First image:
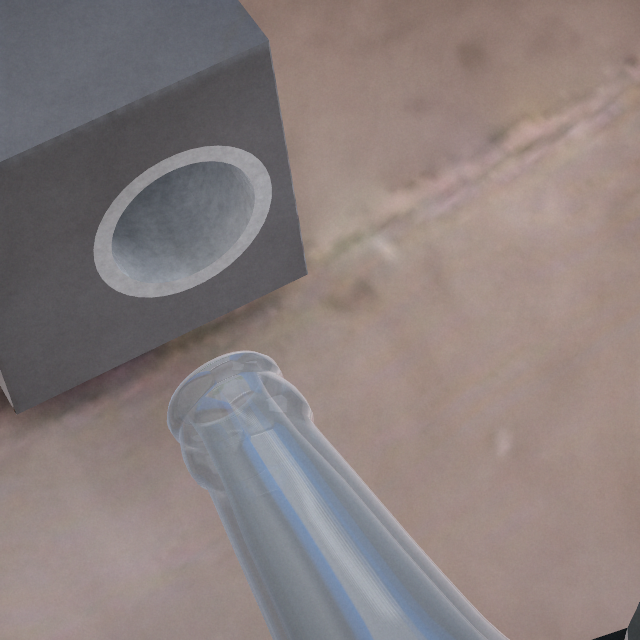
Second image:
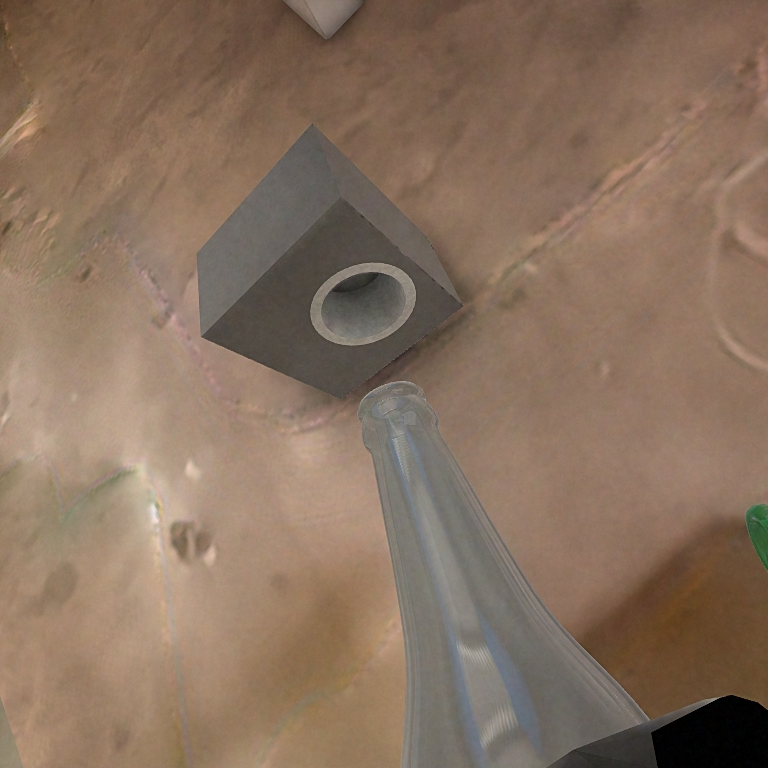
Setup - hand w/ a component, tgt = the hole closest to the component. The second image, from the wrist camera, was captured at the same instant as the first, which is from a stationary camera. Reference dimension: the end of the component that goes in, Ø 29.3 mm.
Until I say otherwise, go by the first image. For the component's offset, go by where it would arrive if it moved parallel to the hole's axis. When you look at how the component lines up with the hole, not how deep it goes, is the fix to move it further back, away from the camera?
No

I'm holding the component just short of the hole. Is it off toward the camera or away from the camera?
It's off away from the camera.

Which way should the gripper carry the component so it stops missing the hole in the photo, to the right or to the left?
It should carry it to the right.

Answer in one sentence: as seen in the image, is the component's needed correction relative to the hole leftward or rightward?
Its needed correction is rightward.

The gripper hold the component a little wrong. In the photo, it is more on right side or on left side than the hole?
Left side

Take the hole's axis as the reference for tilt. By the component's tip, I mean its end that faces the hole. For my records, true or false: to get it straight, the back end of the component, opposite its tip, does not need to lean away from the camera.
True

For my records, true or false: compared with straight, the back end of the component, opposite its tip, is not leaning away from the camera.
False

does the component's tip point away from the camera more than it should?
no
